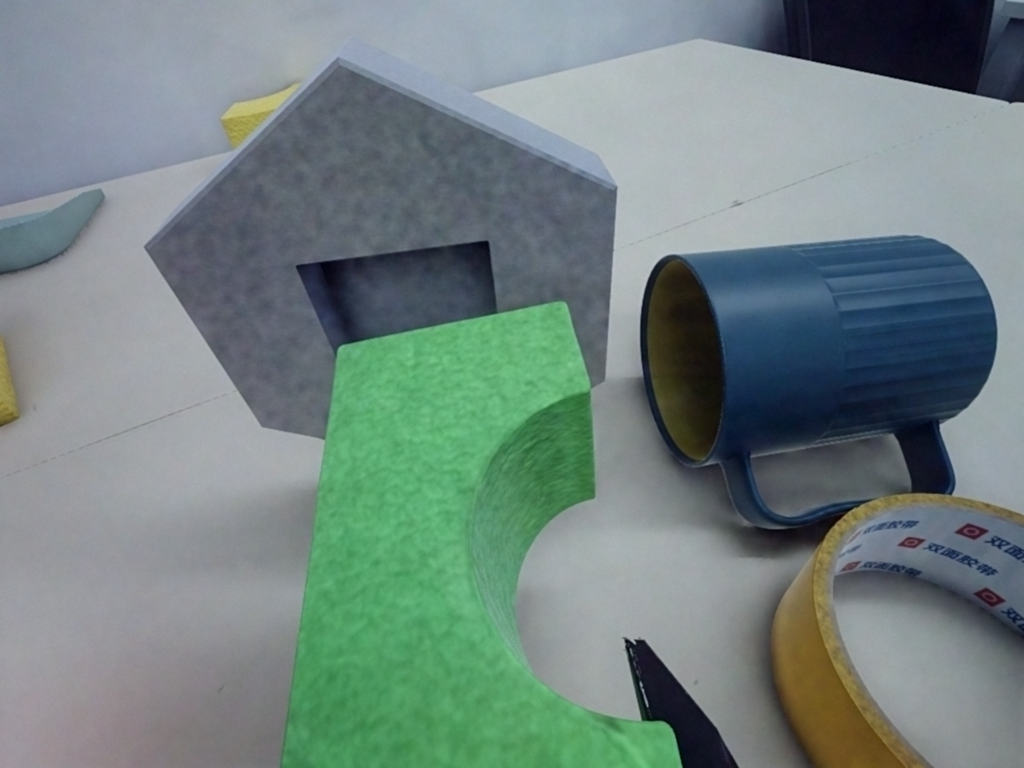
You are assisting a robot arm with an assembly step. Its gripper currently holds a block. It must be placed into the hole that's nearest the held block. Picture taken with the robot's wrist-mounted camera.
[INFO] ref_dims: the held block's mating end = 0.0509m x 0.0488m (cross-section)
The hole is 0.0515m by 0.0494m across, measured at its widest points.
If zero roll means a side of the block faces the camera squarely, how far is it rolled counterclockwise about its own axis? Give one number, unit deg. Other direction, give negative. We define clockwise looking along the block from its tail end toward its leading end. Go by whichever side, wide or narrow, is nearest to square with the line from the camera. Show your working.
Across its leading end, its midline runs from (379, 406) to (573, 369)
Square to the camera, that would run from (374, 396) to (573, 380)
So it's rolled about 10° counterclockwise
=> +10
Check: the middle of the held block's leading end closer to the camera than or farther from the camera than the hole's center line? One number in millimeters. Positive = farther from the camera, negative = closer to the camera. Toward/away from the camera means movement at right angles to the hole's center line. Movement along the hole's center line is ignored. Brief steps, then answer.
Leading end at (475, 388), hole at (412, 326)
Gap along the axis ≈ 31.6 mm
Pushed straight in, it lands at (469, 314)
Its miss has a component of 12.5 px closer to the camera
Scale that way ≈ 2.72 px/mm
Offset = 12.5 / 2.72 = 4.6 mm
=> -4.6
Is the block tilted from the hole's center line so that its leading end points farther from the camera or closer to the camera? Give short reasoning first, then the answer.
If it were straight, the block would be seen about 44° from end-on
It's seen about 52° from end-on
Its tail end leans 52 - 44 = 8° farther from the camera, so its leading end points closer to the camera
=> Closer
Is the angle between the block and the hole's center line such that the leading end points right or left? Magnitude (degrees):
Left, 1°
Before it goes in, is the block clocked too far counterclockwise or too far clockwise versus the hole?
counterclockwise
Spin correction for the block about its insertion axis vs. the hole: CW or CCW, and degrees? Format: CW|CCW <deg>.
CW 6
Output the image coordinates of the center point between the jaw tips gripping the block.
(487, 666)
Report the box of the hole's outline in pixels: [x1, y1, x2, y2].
[294, 240, 505, 395]
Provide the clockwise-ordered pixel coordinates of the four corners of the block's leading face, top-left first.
(337, 343), (565, 298), (579, 422), (410, 452)
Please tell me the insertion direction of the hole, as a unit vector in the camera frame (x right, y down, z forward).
[-0.11, -0.69, 0.71]
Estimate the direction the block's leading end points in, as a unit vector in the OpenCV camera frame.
[-0.11, -0.78, 0.61]
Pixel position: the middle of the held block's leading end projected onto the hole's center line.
(408, 402)
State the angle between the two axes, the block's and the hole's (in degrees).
8°
